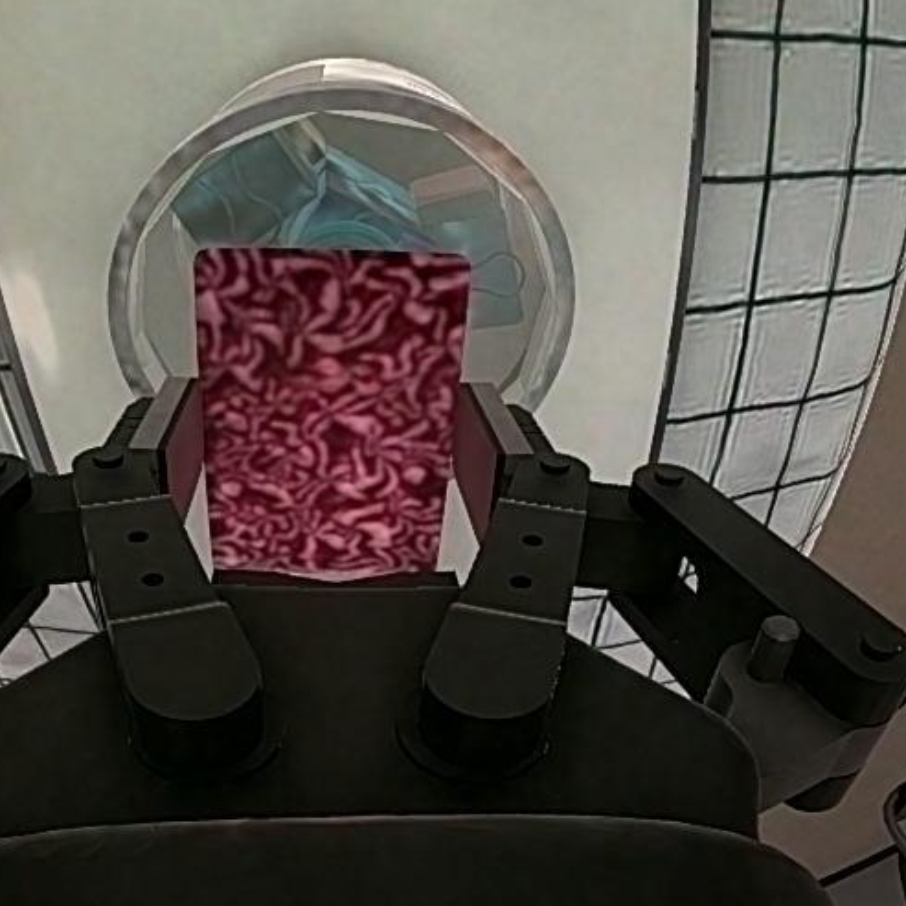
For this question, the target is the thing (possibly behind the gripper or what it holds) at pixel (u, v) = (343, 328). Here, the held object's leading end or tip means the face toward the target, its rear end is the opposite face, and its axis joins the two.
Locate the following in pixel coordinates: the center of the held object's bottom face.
x=325, y=432
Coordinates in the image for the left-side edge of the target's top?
x=108, y=333
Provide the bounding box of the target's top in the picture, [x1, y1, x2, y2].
[111, 86, 575, 506]
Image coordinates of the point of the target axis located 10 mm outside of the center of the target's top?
x=344, y=352
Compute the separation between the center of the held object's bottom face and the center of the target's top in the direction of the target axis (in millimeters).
4.4 mm
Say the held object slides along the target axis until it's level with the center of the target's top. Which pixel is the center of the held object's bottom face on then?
x=325, y=420
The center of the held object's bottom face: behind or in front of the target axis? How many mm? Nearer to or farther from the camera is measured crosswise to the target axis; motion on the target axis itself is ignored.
Behind, 24.2 mm
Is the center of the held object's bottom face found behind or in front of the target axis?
Behind
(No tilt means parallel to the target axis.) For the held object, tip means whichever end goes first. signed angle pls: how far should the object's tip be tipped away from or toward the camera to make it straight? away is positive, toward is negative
-5°
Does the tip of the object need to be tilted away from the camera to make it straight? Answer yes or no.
no
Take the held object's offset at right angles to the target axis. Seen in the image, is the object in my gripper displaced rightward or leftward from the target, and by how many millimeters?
Leftward, 4.7 mm
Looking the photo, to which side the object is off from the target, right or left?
Left
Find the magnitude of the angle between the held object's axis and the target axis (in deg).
5°
